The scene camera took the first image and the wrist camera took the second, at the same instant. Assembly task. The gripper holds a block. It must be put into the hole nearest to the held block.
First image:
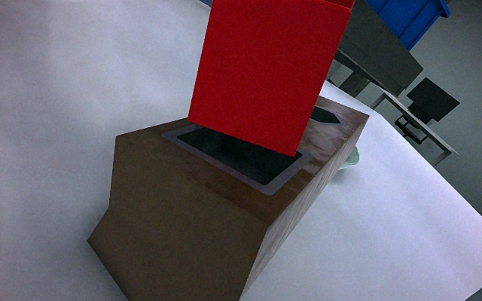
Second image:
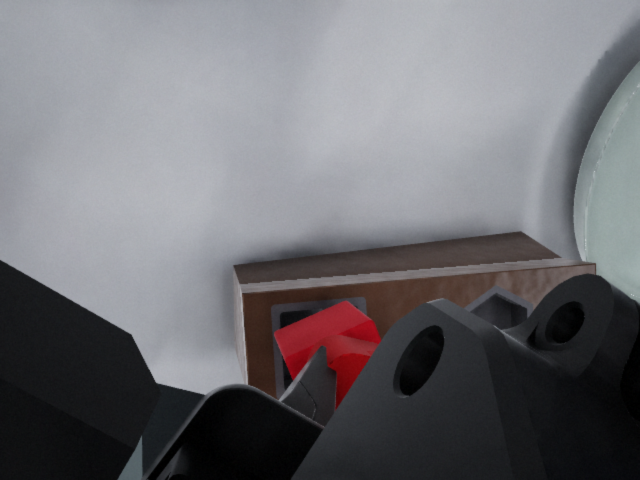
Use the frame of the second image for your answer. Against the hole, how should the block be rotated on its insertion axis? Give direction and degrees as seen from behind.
Clockwise 18.6°

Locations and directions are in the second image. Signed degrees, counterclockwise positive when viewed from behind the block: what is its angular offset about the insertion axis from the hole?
+18.6

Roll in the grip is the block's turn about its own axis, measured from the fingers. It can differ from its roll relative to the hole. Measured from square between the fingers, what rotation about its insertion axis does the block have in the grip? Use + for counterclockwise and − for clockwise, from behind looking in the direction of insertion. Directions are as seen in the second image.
-35.0°

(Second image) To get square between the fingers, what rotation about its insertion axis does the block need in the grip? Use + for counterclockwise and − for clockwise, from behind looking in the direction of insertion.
35.0°
